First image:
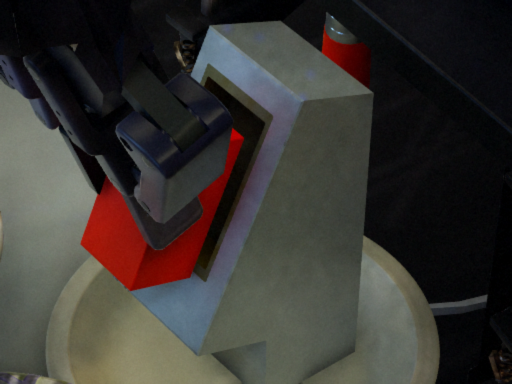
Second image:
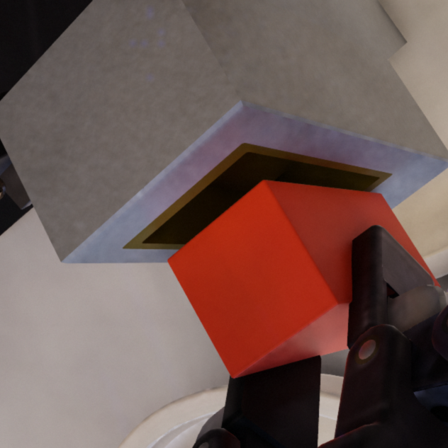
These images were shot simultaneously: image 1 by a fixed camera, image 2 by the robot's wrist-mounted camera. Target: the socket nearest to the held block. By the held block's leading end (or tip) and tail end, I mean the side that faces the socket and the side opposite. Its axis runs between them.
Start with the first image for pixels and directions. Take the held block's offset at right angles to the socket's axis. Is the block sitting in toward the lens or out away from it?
out
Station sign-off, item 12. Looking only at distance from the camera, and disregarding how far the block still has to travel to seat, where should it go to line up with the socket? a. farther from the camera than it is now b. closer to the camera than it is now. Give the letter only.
b
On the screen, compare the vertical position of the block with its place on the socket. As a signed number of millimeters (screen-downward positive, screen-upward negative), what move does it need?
-3.6 mm
